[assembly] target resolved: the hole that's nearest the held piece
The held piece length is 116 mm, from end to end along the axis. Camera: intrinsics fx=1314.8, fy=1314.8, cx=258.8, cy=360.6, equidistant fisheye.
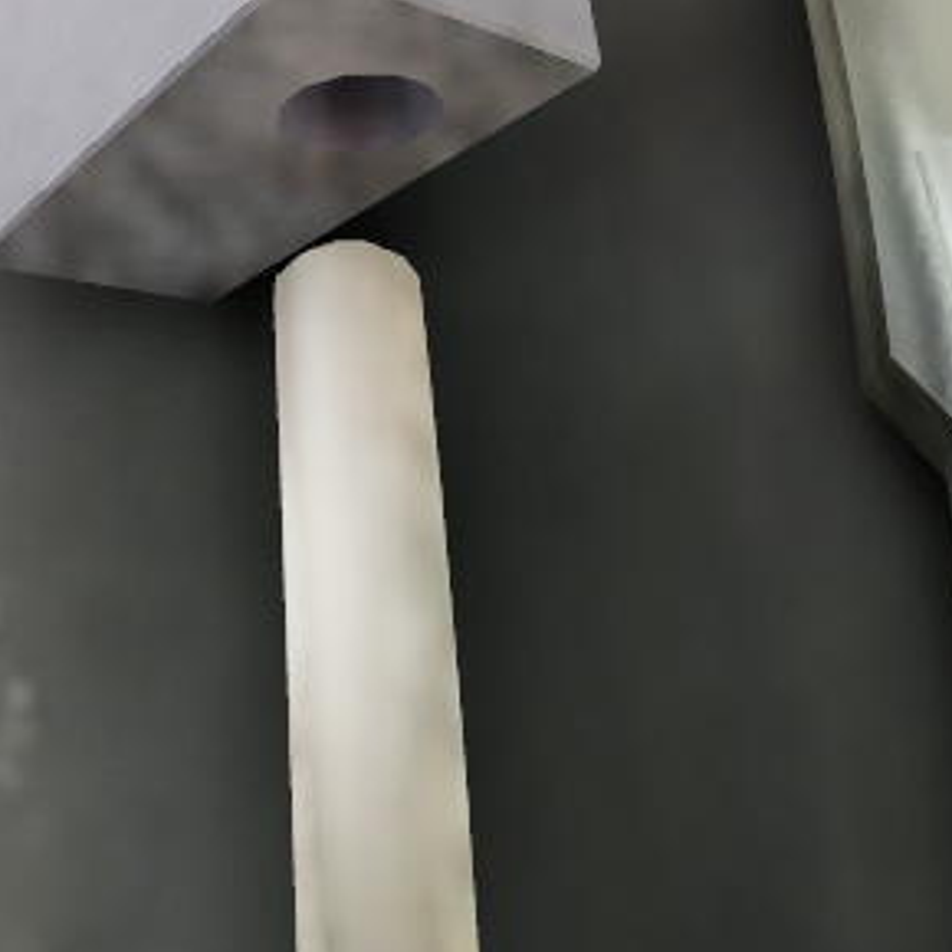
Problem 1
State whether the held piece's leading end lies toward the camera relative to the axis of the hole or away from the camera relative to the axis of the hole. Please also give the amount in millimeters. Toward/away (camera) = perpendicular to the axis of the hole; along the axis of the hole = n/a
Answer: Away, 7 mm
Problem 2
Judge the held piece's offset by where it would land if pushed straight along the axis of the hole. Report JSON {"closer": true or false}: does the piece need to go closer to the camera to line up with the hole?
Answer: {"closer": true}
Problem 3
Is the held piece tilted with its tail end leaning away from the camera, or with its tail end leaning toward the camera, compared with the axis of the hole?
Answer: Toward
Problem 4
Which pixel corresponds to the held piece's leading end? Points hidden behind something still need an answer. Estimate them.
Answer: (345, 272)
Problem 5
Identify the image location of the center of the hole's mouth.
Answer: (360, 115)
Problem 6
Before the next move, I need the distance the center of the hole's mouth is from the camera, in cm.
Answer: 8.8 cm
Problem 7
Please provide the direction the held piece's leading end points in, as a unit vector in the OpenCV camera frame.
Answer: [-0.03, -0.86, 0.51]
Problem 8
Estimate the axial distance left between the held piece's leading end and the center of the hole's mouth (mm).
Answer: 8 mm
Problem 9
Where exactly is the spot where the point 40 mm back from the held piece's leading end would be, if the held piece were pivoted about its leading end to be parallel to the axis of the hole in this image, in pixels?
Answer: (383, 866)
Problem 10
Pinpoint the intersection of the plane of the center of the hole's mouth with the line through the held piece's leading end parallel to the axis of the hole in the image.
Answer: (336, 164)
